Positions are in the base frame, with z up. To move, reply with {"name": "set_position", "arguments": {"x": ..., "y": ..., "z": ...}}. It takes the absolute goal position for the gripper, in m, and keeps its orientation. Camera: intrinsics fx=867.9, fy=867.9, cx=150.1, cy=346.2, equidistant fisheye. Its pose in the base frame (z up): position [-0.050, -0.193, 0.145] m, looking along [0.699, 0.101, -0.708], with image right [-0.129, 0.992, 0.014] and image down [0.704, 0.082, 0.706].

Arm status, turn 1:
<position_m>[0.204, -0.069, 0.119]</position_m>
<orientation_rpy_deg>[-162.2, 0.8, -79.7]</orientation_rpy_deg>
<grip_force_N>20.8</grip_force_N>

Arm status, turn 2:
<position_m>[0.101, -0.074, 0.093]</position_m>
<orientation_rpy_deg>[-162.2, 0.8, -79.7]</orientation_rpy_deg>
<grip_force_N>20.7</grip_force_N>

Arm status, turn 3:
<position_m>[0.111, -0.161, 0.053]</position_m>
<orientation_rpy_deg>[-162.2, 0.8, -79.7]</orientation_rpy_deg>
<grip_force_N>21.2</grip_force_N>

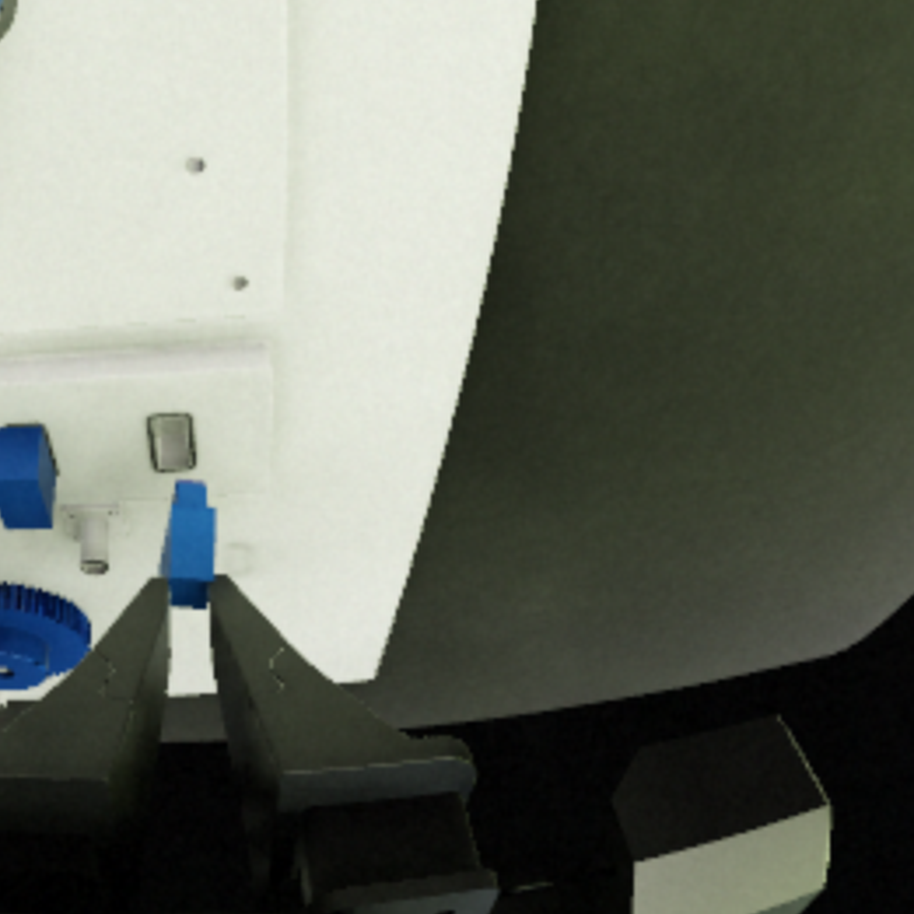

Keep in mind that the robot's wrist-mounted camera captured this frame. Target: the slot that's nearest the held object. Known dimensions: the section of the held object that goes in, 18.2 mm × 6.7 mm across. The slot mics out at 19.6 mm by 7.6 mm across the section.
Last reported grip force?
21.2 N

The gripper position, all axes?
[0.111, -0.161, 0.053]

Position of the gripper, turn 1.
[0.204, -0.069, 0.119]
